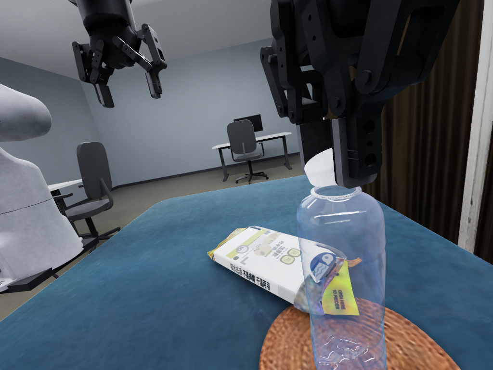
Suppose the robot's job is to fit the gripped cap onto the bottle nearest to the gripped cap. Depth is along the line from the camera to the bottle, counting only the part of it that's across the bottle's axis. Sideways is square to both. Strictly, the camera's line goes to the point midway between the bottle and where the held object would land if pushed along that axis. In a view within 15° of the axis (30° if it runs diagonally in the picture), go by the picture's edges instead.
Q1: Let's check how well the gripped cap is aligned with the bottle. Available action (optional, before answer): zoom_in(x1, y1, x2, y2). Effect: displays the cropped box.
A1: zoom_in(280, 120, 380, 220)
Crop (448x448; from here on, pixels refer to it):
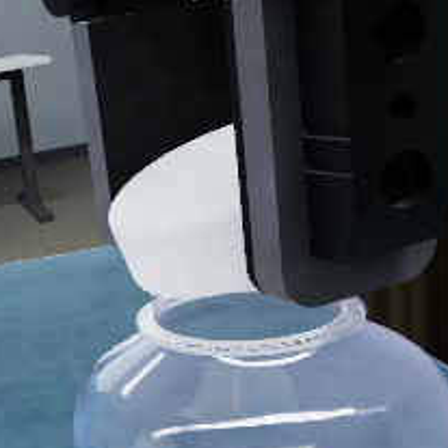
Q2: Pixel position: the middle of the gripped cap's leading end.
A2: (240, 234)
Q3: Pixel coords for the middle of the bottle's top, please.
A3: (245, 309)
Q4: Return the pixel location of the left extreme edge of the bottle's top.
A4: (134, 316)
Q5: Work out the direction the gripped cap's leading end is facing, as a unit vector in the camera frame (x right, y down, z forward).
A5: [0.51, 0.81, 0.30]
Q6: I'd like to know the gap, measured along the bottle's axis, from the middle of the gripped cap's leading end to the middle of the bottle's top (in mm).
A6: 11.5 mm
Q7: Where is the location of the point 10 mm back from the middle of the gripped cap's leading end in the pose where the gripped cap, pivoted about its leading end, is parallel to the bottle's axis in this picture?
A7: (235, 165)
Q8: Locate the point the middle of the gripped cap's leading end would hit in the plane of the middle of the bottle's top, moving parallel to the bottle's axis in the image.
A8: (246, 310)
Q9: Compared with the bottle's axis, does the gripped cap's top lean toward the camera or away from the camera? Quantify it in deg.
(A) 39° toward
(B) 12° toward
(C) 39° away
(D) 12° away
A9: B
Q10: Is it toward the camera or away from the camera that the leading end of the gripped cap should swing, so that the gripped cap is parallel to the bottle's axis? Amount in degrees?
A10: Toward, 12°
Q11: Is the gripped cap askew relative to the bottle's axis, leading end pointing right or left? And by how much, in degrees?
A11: Right, 17°
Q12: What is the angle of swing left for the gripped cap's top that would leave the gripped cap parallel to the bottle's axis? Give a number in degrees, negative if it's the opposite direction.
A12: -17
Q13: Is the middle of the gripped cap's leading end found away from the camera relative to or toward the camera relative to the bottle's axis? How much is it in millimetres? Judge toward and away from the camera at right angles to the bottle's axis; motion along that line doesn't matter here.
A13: Toward, 0.2 mm
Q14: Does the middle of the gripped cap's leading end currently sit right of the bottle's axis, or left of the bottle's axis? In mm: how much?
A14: Right, 0.2 mm
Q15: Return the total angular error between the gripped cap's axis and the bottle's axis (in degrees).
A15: 21°
